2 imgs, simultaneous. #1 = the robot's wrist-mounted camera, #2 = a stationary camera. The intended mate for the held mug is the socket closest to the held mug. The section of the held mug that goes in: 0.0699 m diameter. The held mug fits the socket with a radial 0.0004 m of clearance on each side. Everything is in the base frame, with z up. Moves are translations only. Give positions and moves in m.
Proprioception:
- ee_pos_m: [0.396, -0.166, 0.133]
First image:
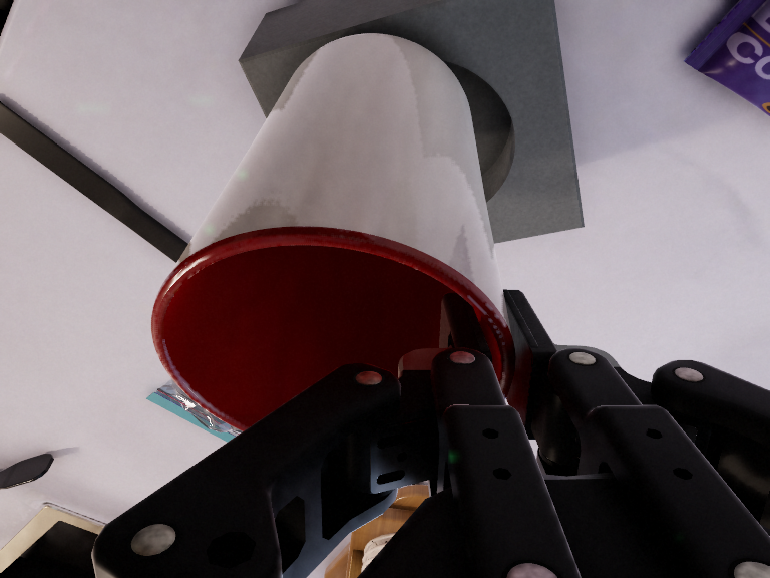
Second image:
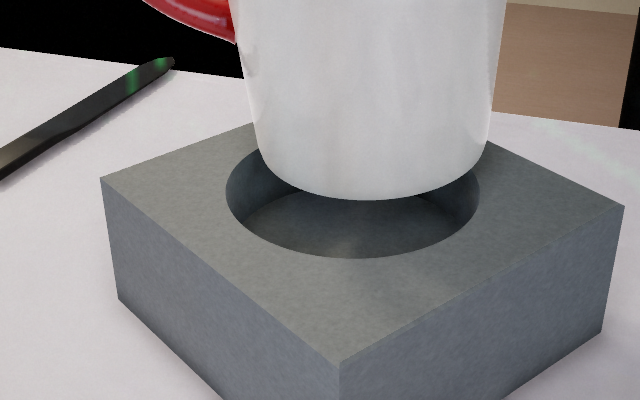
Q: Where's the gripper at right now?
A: [0.396, -0.166, 0.133]
